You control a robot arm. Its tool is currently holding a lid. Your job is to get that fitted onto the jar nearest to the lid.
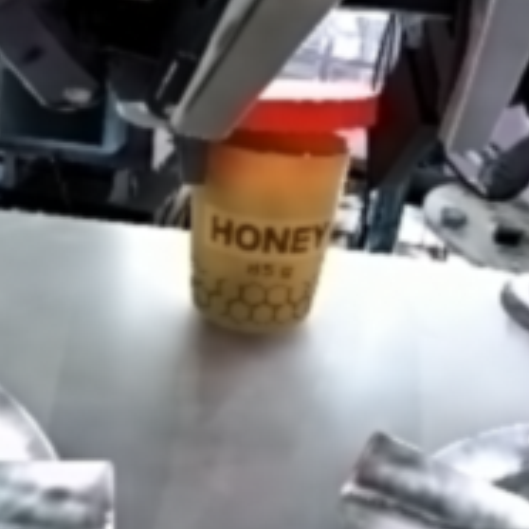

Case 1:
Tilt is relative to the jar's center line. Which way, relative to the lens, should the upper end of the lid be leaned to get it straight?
Toward the lens
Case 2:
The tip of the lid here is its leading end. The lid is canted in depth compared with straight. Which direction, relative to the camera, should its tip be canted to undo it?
Away from the camera
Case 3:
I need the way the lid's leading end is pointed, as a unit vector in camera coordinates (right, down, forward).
[0.03, 0.93, 0.37]
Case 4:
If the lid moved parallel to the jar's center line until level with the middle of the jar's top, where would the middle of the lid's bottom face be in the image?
[283, 133]
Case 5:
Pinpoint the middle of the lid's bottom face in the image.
[285, 116]
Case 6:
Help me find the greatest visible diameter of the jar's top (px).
165 px
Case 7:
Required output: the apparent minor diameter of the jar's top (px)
38 px
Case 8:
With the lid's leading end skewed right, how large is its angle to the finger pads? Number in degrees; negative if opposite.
+1.5
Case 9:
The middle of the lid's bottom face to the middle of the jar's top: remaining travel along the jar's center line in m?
0.0049 m
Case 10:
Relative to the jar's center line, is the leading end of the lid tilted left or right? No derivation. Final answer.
right
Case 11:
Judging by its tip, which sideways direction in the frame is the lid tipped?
Right
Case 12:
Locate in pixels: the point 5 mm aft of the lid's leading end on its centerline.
[285, 98]
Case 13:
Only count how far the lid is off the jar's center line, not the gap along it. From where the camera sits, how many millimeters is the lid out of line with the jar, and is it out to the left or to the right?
3.3 mm, to the right
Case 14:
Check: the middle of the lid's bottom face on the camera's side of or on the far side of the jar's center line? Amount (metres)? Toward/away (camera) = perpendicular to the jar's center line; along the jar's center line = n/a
Hard to tell from this view: probably between 0.0090 m to the camera's side and 0.0060 m to the far side. I'd look again from closer, or from another side.
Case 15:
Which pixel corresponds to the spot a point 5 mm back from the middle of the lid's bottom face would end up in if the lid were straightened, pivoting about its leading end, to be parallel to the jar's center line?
[287, 98]
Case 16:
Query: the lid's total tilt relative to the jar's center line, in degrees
6.5°
